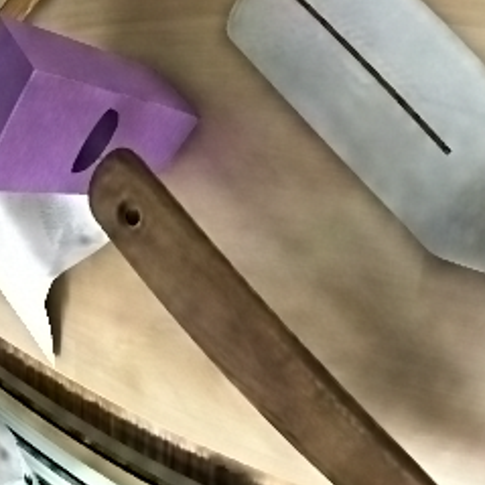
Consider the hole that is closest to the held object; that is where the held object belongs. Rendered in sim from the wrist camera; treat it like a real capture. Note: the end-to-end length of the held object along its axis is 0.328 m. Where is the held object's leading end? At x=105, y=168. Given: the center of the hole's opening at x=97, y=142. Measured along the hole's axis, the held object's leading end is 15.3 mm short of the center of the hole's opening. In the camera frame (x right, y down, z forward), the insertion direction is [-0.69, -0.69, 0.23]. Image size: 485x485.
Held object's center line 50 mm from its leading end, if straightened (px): x=190, y=275
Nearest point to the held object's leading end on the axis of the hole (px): x=117, y=168

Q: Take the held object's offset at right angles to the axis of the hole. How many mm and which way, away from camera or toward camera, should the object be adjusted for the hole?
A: 4 mm away from the camera.
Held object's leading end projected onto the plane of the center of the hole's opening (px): x=85, y=142
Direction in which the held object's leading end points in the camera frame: [-0.69, -0.68, 0.22]
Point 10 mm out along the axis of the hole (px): x=109, y=159
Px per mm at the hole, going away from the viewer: 1.7
